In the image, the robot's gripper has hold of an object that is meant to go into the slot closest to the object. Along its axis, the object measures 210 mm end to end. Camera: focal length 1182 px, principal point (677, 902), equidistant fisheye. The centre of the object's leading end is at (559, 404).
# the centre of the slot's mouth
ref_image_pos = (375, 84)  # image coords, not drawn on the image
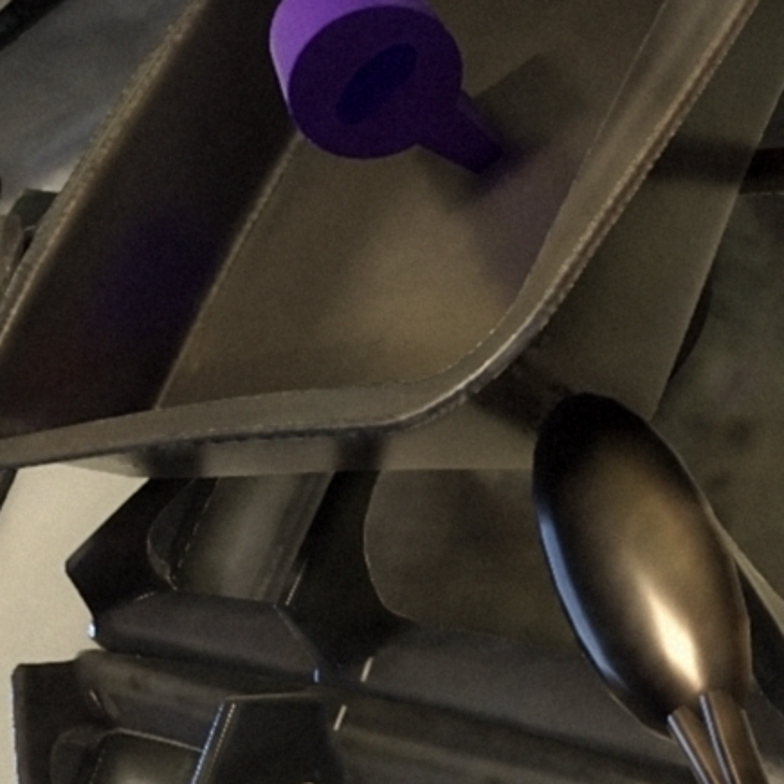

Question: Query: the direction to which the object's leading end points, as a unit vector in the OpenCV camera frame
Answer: [-0.35, -0.84, 0.42]
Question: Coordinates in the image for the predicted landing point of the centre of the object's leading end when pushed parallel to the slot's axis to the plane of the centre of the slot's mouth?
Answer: (390, 78)
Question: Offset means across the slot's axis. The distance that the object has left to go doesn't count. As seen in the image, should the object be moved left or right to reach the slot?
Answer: Left
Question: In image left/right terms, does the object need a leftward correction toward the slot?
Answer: Yes
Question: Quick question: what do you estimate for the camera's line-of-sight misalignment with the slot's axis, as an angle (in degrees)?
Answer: 23
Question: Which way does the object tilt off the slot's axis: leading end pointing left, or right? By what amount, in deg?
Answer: 0 degrees
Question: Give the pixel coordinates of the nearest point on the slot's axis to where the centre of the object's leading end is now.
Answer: (536, 413)
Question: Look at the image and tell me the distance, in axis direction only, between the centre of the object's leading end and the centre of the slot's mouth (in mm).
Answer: 124.3
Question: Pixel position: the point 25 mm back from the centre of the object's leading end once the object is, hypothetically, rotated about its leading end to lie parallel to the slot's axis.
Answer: (619, 525)
